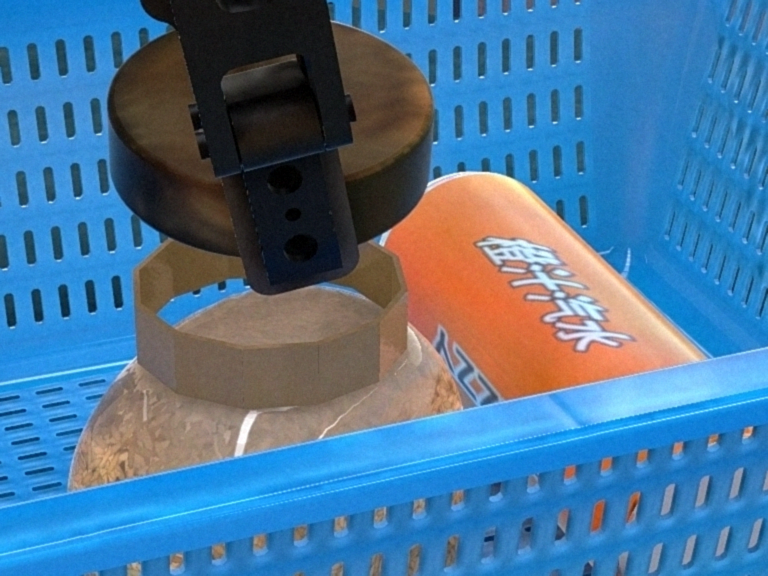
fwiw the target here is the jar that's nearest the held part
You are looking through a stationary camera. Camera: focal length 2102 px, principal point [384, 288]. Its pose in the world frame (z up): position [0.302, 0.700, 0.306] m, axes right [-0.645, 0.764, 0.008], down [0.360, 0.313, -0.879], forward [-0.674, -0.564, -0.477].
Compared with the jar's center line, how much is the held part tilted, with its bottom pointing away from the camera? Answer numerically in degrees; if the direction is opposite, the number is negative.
9
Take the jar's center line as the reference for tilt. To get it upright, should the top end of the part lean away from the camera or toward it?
away
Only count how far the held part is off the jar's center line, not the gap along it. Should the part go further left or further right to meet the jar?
left
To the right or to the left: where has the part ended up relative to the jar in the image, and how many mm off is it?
To the right, 0.8 mm
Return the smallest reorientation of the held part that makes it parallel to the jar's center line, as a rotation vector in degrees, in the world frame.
[8, -6, 0]
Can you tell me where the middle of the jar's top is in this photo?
[269, 280]
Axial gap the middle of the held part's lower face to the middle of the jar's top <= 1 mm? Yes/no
no
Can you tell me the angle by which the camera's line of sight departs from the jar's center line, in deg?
62
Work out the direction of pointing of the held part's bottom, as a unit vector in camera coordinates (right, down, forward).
[-0.04, 0.79, 0.61]
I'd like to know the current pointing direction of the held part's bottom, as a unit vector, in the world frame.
[-0.10, -0.13, -0.99]
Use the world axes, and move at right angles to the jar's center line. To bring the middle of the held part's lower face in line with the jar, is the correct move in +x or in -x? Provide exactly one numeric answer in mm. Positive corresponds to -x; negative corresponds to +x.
-0.2
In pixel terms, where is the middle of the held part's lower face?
[270, 166]
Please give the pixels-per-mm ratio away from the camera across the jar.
2.2
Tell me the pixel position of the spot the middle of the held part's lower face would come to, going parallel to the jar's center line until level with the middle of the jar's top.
[272, 281]
